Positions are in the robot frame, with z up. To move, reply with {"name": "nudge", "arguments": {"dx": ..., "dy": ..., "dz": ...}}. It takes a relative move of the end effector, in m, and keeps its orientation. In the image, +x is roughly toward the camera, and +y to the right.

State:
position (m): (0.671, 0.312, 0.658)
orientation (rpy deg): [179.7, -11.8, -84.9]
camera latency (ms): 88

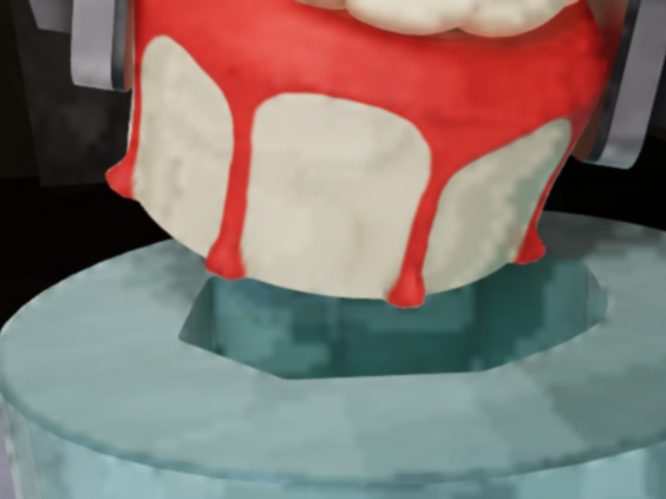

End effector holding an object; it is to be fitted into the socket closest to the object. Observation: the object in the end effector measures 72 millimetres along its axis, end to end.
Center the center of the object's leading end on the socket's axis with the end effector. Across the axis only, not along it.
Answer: {"name": "nudge", "arguments": {"dx": -0.002, "dy": 0.008, "dz": 0.000}}
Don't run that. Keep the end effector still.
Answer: {"name": "nudge", "arguments": {"dx": 0.000, "dy": 0.000, "dz": 0.000}}
